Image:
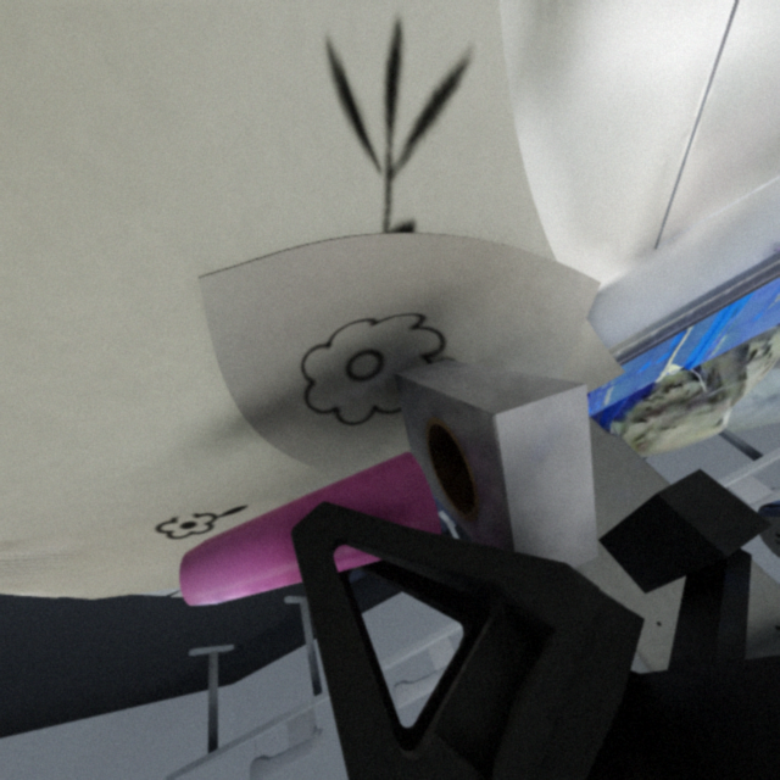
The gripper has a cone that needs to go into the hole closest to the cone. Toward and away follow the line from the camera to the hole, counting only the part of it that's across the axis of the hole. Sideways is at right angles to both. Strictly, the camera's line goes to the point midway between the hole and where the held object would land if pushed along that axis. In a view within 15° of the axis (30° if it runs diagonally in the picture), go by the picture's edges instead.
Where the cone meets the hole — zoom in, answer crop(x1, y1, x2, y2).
crop(170, 260, 610, 700)
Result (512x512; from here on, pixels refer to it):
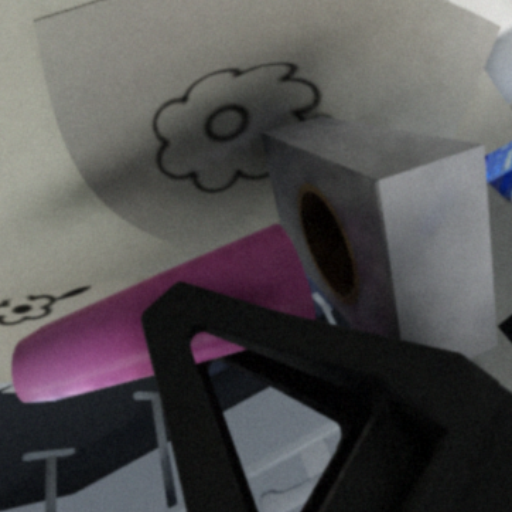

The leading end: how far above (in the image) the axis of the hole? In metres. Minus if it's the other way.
-0.0064

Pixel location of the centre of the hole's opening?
(324, 242)

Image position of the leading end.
(291, 275)

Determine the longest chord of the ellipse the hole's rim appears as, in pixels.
112

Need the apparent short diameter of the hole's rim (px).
36

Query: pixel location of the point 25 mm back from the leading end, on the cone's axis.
(222, 299)

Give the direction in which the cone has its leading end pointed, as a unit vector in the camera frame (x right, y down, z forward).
[0.94, -0.25, 0.23]

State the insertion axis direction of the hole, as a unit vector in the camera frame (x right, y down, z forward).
[0.93, -0.27, 0.24]

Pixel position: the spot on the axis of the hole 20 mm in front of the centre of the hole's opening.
(273, 261)

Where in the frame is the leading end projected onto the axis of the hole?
(284, 256)

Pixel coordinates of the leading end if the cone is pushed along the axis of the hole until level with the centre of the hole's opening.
(331, 259)
